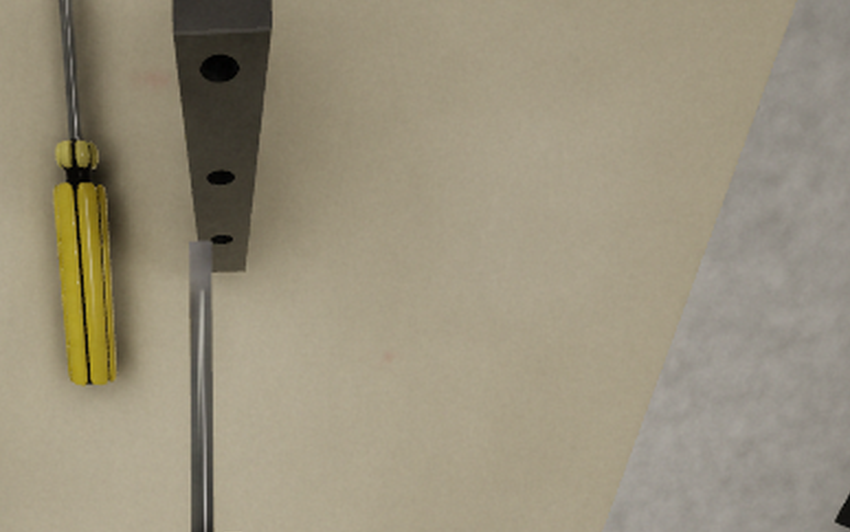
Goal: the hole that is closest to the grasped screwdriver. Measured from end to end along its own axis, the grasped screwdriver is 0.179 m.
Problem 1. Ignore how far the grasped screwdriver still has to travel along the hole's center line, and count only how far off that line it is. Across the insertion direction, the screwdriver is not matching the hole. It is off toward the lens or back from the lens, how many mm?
Toward the lens, 5 mm.

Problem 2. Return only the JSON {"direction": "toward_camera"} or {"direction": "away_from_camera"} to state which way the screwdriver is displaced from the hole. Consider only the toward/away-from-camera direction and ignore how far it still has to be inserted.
{"direction": "toward_camera"}

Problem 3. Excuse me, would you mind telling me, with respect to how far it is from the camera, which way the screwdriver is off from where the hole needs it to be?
Too near the camera

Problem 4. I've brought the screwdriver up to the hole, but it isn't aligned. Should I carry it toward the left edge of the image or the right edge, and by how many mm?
The right edge, 5 mm

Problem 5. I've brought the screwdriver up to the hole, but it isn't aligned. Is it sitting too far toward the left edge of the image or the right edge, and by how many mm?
The left edge, 5 mm
